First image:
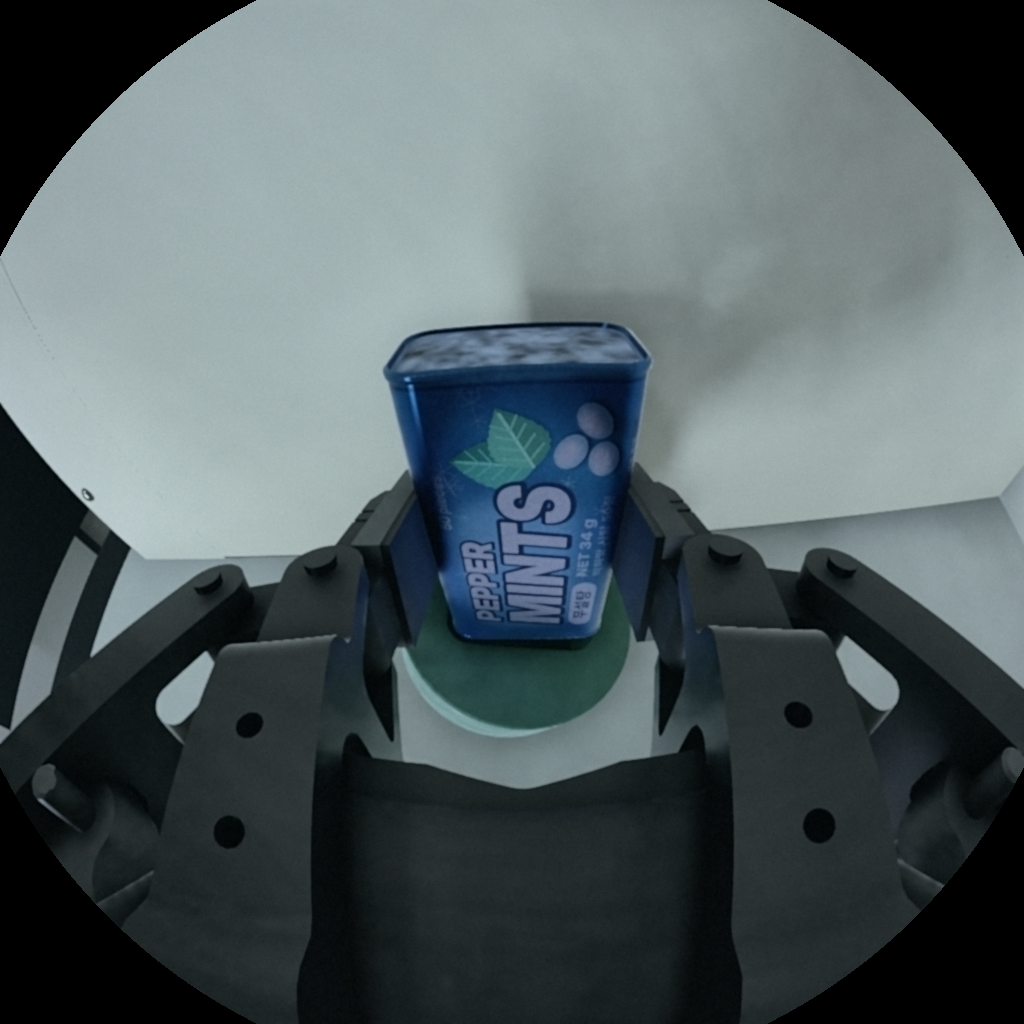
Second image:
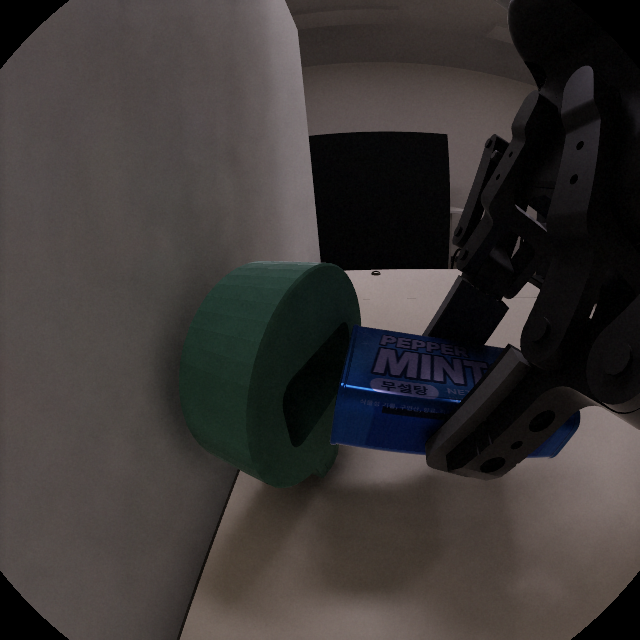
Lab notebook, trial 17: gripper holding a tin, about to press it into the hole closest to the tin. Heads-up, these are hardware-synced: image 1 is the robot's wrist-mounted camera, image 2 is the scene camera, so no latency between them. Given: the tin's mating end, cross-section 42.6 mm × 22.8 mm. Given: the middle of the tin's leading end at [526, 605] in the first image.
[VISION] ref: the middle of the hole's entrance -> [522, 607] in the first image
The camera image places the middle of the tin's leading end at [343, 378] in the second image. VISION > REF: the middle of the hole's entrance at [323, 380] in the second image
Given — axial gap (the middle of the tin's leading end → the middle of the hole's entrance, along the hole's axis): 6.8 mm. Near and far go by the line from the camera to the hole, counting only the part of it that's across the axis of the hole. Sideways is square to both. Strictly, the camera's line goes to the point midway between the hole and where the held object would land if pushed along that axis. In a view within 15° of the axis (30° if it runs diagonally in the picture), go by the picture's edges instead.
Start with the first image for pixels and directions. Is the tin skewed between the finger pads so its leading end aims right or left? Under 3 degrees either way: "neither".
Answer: neither
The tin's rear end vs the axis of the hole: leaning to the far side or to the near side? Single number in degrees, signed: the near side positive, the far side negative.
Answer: -0.5
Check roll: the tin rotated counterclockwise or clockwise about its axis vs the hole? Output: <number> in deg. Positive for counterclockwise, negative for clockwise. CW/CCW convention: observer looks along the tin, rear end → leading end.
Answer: -1.2
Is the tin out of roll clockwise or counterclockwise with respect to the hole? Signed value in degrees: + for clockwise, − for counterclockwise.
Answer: 1.2
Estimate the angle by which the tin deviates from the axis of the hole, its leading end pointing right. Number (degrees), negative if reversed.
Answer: 16.8
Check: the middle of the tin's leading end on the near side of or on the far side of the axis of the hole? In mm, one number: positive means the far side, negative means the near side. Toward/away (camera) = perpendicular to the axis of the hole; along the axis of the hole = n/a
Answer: -2
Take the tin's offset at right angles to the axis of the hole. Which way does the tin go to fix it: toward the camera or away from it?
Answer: Away from the camera, 2 mm.
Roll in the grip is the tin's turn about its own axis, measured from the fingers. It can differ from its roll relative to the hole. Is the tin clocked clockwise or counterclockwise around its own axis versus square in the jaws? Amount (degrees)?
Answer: 0.6 degrees clockwise
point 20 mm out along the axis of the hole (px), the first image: [540, 579]
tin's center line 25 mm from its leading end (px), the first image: [526, 551]
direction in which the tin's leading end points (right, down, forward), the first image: [0.03, 0.72, 0.69]
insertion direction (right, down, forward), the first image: [-0.22, 0.59, 0.78]
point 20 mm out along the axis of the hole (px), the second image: [382, 393]
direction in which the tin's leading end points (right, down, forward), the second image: [-0.98, -0.15, 0.16]
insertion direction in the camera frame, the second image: [-0.89, -0.13, 0.44]
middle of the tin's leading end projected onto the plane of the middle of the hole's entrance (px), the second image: [323, 374]
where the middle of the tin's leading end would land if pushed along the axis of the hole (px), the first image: [520, 614]
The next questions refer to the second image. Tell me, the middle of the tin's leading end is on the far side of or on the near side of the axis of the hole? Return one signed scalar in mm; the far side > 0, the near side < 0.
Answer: -1
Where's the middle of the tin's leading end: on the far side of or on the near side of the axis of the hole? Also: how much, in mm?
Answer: 1 mm to the near side
